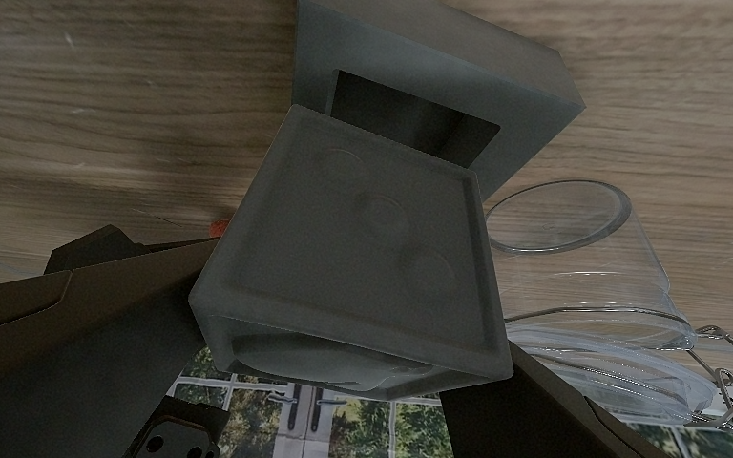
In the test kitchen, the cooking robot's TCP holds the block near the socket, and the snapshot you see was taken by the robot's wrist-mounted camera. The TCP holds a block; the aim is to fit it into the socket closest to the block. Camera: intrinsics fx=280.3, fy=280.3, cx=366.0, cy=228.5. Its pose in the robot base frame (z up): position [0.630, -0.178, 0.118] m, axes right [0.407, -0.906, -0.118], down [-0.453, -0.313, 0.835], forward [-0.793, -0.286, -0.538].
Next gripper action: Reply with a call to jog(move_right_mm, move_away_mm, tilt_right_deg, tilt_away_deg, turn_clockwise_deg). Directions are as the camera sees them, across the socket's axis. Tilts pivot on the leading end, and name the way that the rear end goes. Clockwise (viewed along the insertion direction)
jog(9.2, 0.0, 0, 5, -3)
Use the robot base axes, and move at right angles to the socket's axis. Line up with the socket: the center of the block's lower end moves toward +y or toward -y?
-y
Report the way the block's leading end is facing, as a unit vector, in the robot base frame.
[-0.09, -0.03, -1.00]
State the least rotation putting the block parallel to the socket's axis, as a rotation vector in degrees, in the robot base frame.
[2, -5, 0]
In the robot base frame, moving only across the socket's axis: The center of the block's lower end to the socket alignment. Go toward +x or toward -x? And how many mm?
+x, 3.2 mm
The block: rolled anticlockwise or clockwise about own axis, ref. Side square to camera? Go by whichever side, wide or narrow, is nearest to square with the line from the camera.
clockwise
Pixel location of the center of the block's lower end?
(360, 201)
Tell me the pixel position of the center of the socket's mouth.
(391, 162)
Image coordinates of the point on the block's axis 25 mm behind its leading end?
(349, 262)
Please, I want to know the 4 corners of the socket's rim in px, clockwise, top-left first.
(333, 67), (503, 126), (425, 218), (311, 187)
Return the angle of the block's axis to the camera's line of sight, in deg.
47 deg
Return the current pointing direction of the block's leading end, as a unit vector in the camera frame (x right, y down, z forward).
[0.11, -0.78, 0.61]
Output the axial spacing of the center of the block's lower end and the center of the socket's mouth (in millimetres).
20.9 mm
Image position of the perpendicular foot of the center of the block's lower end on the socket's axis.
(386, 204)
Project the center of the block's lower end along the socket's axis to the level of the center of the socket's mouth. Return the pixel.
(367, 159)
